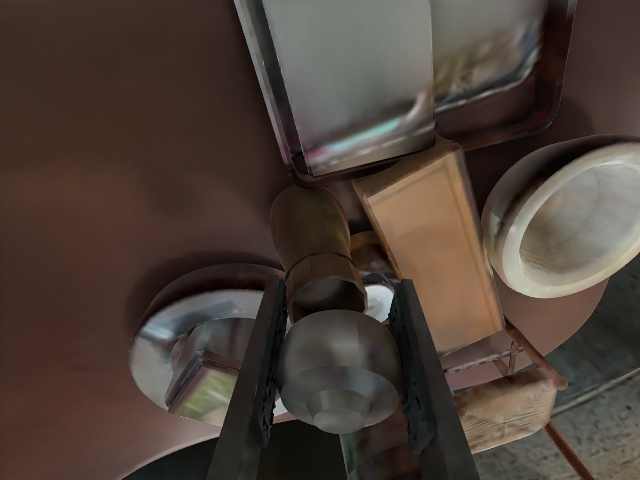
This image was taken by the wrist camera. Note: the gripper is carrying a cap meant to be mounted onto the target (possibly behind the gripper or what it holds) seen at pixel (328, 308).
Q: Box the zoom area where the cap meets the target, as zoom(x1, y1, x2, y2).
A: zoom(190, 210, 460, 480)
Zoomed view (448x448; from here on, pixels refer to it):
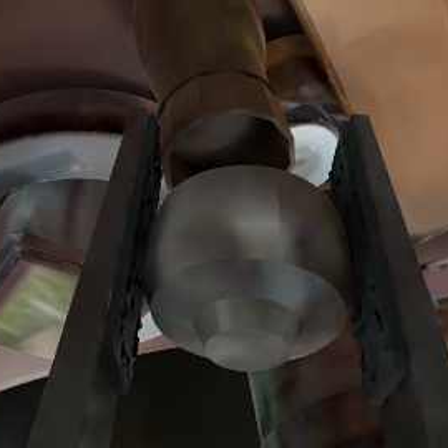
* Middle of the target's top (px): (229, 163)
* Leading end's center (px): (247, 228)
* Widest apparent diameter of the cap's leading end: 184 px
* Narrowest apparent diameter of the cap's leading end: 117 px
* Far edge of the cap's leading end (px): (260, 281)
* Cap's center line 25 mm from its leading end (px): (247, 344)
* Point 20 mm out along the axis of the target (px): (244, 222)
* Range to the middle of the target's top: 13.8 cm
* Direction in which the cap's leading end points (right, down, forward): [0.05, -0.55, 0.83]
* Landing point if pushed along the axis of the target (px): (229, 155)
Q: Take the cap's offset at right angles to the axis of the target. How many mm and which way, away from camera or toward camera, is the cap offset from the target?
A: 2.9 mm toward the camera.
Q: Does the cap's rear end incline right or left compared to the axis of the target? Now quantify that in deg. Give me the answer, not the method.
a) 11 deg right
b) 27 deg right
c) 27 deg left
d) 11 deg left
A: d
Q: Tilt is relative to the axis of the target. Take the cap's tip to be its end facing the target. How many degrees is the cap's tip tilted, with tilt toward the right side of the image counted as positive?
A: 11°
